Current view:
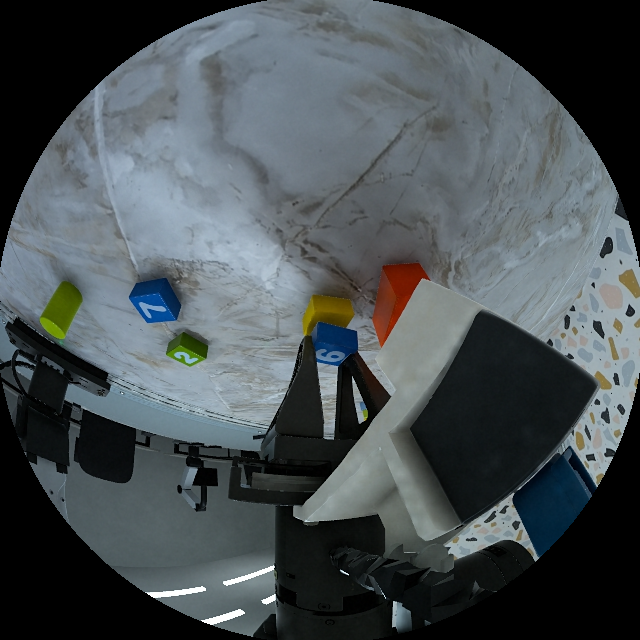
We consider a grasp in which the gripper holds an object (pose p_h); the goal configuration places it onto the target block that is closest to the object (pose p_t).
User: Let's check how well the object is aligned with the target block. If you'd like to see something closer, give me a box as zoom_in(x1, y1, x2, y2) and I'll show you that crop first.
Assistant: zoom_in(270, 280, 370, 380)
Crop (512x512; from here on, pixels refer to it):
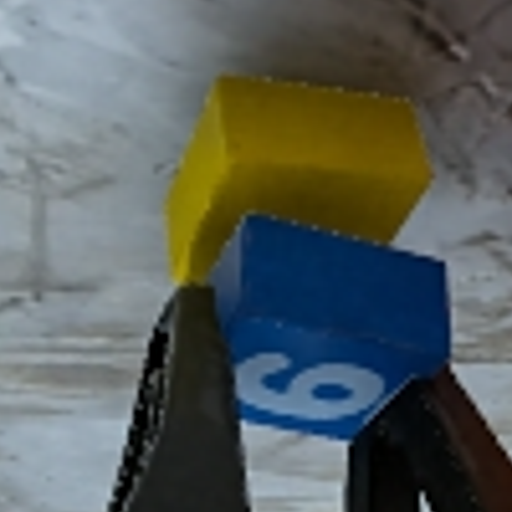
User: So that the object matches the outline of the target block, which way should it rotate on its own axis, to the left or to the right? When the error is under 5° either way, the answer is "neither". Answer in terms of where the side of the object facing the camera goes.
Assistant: neither
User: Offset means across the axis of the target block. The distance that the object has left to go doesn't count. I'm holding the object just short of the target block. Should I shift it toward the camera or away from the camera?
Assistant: I should shift it toward the camera.
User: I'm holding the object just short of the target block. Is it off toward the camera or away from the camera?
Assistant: It's off away from the camera.
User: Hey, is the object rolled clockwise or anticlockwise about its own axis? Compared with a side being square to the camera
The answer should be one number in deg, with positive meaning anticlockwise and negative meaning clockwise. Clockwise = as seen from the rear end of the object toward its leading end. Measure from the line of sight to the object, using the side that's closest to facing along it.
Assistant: -21.9
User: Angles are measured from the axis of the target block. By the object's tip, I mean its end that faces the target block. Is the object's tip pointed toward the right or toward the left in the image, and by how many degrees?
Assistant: Toward the right, 9.6°
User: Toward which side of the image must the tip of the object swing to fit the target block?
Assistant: Left
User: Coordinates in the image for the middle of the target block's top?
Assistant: [299, 235]
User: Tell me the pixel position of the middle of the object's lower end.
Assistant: [309, 288]
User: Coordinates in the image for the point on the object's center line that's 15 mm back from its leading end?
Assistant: [307, 386]
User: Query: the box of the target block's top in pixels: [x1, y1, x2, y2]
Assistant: [169, 156, 437, 300]
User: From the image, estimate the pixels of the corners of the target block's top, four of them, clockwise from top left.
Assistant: [228, 156], [437, 181], [356, 300], [169, 286]
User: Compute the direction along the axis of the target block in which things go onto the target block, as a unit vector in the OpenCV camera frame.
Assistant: [-0.13, -0.79, 0.60]
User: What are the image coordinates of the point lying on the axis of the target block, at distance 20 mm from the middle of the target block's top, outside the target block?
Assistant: [322, 363]
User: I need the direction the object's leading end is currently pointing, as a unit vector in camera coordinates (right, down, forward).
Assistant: [0.04, -0.80, 0.60]
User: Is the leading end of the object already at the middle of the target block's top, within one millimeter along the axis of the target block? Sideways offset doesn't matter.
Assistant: No
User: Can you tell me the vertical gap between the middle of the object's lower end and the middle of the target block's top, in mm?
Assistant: 6 mm
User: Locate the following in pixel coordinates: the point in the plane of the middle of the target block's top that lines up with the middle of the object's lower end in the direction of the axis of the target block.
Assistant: [302, 249]
